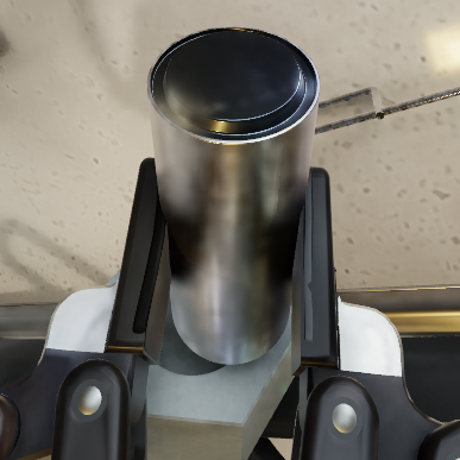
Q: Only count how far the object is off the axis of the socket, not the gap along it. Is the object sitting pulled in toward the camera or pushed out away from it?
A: Pulled in toward the camera, 0.8 mm.

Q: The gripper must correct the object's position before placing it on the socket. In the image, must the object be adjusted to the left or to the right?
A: To the left

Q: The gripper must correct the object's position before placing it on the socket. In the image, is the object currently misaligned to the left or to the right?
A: To the right
